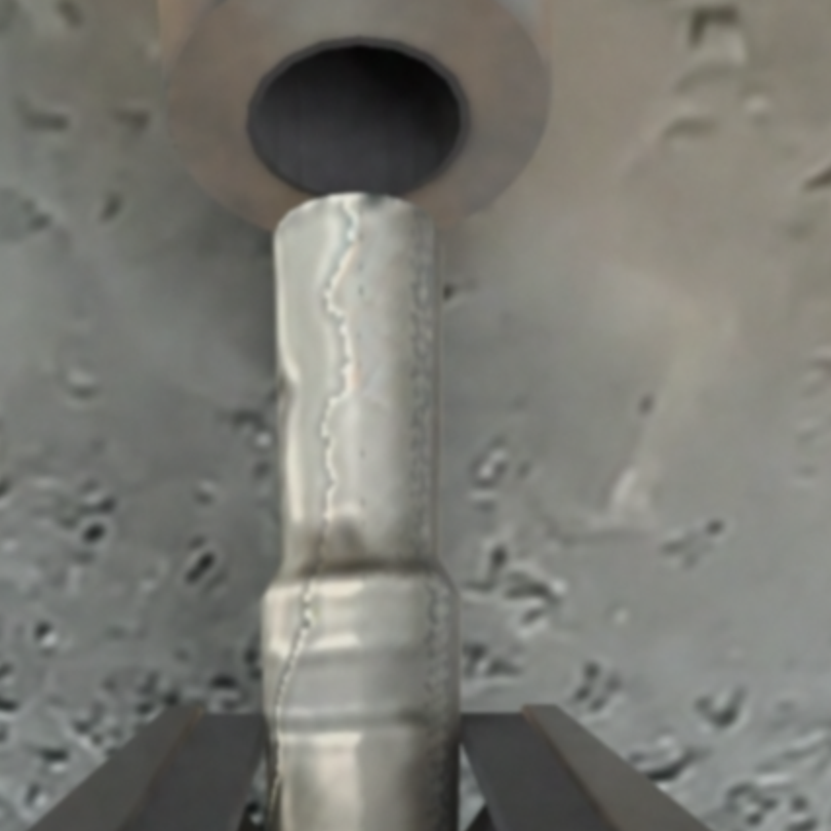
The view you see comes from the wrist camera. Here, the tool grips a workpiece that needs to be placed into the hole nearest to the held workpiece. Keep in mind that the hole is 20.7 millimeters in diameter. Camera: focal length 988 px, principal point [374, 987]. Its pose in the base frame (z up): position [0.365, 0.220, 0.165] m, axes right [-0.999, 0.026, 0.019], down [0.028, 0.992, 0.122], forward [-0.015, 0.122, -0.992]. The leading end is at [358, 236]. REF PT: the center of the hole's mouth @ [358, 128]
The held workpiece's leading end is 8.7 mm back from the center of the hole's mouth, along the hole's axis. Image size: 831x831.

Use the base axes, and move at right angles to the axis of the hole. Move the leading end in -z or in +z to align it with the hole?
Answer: +z
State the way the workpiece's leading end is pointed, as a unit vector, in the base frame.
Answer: [-0.02, -0.99, 0.12]
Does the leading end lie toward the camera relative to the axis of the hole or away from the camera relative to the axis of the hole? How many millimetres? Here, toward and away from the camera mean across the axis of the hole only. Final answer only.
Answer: Away, 2.3 mm
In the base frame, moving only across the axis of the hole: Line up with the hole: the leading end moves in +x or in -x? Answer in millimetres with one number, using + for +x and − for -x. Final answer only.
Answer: -0.3
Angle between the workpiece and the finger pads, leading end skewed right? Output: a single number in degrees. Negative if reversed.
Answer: 0
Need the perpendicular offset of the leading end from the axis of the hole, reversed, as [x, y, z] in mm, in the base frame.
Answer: [-0.3, 0.0, 2.3]
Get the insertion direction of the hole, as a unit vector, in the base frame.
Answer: [0.00, -1.00, 0.00]
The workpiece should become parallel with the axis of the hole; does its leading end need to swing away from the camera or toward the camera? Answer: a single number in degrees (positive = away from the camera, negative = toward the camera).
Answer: 7
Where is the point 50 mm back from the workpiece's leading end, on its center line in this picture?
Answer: [363, 726]
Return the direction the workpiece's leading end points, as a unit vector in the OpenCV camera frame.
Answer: [-0.01, -0.97, -0.24]
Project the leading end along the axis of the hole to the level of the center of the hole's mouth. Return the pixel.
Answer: [356, 145]
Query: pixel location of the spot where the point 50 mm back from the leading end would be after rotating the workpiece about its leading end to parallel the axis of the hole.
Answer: [370, 722]
